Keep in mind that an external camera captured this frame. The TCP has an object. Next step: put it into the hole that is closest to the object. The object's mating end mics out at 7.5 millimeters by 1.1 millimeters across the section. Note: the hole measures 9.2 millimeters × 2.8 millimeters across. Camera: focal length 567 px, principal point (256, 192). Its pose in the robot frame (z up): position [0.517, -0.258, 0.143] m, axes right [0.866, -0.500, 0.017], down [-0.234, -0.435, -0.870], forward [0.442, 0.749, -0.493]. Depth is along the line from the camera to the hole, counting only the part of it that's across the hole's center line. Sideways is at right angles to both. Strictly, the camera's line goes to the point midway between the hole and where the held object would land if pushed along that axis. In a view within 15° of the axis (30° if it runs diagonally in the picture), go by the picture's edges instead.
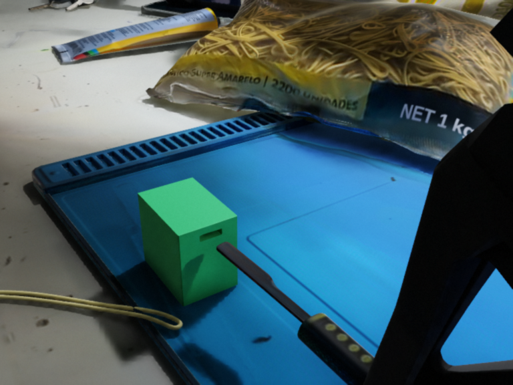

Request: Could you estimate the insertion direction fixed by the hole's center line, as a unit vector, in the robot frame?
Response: [-0.06, 1.00, 0.00]
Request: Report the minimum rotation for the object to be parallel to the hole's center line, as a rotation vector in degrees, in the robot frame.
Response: [-7, 0, -7]
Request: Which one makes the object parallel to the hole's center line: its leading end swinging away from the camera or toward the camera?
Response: Away
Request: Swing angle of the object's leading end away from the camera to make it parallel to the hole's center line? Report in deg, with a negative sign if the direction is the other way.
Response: 10
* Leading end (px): (220, 243)
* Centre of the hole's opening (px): (210, 235)
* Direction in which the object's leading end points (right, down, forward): [-0.64, -0.49, 0.59]
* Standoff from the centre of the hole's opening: 7.0 mm
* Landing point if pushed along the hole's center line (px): (210, 234)
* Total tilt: 10°
